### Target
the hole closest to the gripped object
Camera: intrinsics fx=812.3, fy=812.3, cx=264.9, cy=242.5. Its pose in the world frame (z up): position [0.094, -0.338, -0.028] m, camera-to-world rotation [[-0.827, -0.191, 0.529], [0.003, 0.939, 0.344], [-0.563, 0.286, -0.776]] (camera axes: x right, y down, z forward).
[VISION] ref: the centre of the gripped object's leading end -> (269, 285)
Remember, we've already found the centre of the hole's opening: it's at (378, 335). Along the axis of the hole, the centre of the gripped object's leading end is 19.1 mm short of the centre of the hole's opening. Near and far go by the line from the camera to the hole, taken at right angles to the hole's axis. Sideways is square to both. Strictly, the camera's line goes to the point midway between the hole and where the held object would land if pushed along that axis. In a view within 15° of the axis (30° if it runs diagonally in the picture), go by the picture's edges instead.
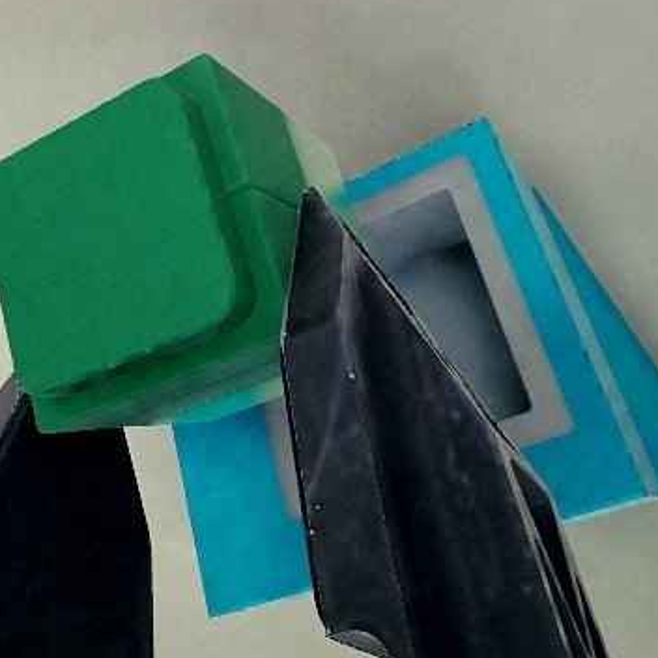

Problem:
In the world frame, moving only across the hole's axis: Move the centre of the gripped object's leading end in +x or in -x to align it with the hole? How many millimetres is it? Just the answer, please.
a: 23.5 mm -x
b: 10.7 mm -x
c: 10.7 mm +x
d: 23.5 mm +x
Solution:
b
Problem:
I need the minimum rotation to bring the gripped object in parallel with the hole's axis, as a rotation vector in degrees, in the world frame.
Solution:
[5, 5, 3]
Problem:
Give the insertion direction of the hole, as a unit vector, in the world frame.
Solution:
[0.00, 0.54, -0.84]
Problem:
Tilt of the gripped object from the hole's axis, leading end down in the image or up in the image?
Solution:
up
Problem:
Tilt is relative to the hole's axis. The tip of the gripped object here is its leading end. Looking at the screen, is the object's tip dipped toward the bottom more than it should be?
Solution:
No
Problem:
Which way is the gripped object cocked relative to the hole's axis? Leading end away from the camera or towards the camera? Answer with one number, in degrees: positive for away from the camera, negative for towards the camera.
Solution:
7
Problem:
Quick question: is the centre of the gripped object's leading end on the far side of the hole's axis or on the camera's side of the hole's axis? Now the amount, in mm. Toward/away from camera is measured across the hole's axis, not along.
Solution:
far side, 10.8 mm
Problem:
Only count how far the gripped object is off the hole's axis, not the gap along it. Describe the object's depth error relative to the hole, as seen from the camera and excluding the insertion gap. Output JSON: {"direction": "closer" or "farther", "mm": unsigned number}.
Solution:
{"direction": "farther", "mm": 10.8}
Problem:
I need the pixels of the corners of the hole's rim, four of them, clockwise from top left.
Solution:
(252, 275), (448, 186), (534, 409), (306, 485)
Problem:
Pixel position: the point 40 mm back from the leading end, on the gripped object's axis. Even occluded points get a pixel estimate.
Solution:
(111, 242)
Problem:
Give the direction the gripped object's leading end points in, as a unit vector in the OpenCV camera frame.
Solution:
[0.41, 0.16, 0.90]
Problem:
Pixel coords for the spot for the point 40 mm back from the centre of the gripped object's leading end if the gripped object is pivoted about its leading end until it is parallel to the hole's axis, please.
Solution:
(93, 201)
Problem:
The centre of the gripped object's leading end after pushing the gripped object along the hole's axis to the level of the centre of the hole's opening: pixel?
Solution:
(323, 310)
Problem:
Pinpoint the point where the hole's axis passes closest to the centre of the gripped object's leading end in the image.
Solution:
(329, 311)
